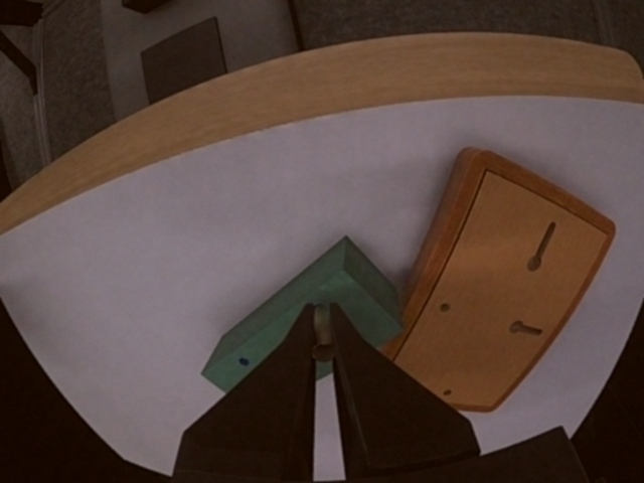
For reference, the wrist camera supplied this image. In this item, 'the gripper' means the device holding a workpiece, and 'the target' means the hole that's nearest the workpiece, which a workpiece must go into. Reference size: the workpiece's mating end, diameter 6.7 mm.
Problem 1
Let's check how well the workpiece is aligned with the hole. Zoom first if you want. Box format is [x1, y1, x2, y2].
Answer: [260, 250, 370, 360]
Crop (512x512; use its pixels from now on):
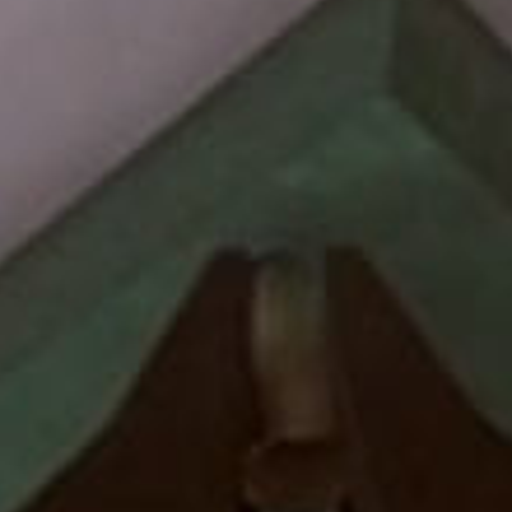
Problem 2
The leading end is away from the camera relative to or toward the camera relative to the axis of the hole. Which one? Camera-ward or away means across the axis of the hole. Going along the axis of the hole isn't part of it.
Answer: toward
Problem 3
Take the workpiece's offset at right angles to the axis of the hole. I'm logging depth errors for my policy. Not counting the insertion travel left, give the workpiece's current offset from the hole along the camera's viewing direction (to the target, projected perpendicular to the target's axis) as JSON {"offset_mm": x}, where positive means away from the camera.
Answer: {"offset_mm": -1.8}
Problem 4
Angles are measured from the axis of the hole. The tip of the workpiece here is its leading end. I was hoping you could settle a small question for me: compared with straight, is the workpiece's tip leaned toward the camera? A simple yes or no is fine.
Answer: No
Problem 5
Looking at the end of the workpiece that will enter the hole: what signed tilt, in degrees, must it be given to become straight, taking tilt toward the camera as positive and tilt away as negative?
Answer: 16°
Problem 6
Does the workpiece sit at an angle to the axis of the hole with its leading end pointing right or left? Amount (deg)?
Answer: left, 5 deg
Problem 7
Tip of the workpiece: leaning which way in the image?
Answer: Left
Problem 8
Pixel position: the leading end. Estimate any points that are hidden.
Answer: [283, 278]
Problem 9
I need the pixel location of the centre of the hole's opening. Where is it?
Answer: [278, 282]
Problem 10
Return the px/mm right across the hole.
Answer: 9.9
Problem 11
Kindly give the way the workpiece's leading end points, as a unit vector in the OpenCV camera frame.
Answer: [-0.03, -0.13, 0.99]
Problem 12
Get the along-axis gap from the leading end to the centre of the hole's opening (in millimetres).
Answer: 1.7 mm
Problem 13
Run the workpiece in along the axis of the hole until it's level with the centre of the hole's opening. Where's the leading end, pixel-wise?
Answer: [285, 268]
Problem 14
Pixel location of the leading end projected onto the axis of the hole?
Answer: [276, 291]
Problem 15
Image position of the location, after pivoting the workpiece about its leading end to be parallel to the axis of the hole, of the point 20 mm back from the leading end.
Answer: [257, 410]
